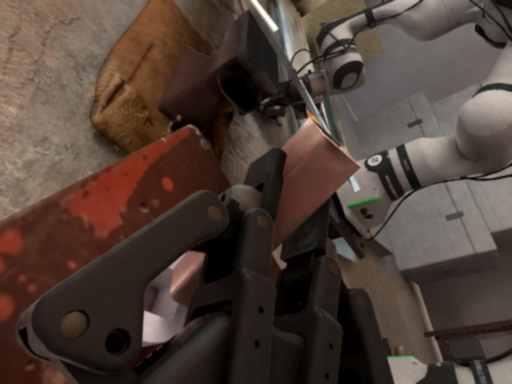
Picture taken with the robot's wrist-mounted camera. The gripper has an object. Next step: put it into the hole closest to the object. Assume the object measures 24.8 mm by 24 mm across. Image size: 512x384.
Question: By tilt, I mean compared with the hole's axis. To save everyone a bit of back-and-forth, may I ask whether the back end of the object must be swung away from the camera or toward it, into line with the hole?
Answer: Toward
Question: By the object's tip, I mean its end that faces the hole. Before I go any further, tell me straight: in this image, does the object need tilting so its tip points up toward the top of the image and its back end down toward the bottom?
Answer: Yes
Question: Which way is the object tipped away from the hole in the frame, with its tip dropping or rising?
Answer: dropping
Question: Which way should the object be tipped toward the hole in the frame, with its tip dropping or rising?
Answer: rising
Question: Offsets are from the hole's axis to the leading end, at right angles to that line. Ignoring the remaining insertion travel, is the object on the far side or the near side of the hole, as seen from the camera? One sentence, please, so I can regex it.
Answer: It is on the far side.
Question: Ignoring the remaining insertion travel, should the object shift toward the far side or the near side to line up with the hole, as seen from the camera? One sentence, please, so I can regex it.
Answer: It should shift toward the near side.
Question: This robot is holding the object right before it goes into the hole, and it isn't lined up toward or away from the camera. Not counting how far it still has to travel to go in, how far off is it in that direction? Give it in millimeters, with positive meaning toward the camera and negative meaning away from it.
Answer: -12 mm
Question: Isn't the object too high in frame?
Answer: No
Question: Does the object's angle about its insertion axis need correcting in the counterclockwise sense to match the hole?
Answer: Yes.
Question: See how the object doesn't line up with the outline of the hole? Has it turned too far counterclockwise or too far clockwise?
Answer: clockwise
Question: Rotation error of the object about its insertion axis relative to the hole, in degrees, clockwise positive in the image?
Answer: +2
